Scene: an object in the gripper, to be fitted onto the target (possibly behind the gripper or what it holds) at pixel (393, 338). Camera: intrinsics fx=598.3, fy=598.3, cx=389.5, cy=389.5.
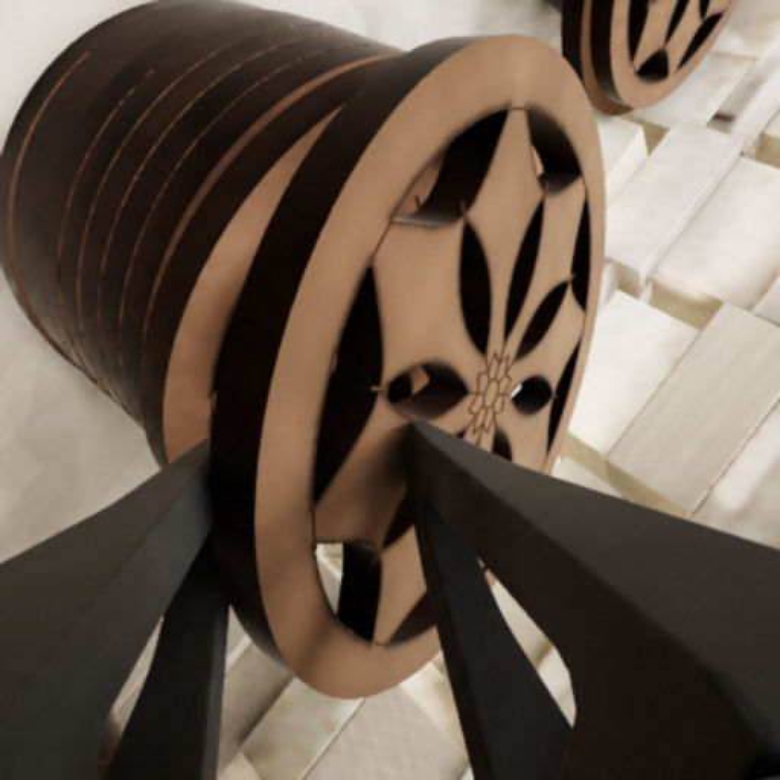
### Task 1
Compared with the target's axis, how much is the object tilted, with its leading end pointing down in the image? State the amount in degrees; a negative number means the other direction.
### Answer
16
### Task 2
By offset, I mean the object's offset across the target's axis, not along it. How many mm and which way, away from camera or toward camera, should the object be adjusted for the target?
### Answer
16.7 mm away from the camera.
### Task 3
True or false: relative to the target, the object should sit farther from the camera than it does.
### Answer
True
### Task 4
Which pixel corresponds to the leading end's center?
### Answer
[452, 382]
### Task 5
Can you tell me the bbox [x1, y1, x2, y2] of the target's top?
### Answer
[163, 68, 545, 535]
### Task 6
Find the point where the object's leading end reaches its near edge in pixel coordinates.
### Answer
[253, 254]
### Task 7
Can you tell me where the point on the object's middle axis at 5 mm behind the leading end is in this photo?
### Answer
[472, 388]
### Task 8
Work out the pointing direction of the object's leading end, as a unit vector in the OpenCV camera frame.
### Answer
[-0.81, -0.27, 0.53]
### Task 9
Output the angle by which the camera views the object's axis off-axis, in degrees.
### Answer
64
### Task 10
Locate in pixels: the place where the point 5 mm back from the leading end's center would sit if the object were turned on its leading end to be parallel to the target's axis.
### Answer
[469, 393]
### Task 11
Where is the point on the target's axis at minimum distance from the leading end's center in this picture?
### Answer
[476, 395]
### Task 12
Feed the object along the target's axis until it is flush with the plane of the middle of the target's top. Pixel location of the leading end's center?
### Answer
[363, 320]
